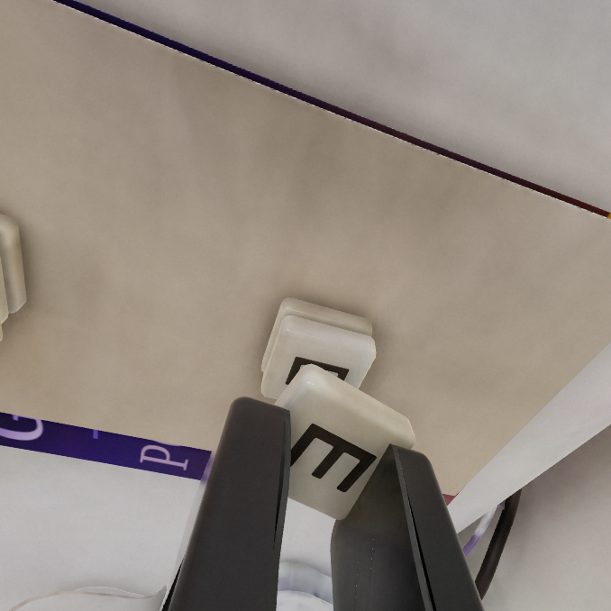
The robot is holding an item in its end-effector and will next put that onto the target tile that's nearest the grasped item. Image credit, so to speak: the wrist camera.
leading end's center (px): [325, 436]
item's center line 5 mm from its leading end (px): [326, 458]
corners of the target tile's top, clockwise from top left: [282, 328], [380, 353], [344, 416], [258, 397]
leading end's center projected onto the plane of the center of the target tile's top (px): [324, 347]

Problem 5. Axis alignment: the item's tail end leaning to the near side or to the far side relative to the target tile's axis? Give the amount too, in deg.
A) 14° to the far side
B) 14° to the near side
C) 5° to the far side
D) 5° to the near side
B

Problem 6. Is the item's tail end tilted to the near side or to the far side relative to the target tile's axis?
near side

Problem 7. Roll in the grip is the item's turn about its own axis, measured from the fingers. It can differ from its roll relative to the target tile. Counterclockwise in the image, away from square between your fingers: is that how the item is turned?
No

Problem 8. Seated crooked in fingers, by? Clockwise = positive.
+12°

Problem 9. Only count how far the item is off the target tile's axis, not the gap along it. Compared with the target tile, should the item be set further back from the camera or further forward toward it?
Further back

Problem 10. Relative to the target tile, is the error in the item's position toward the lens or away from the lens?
Toward the lens

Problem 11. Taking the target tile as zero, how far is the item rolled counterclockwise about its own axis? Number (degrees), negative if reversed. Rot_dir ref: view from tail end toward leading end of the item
-16
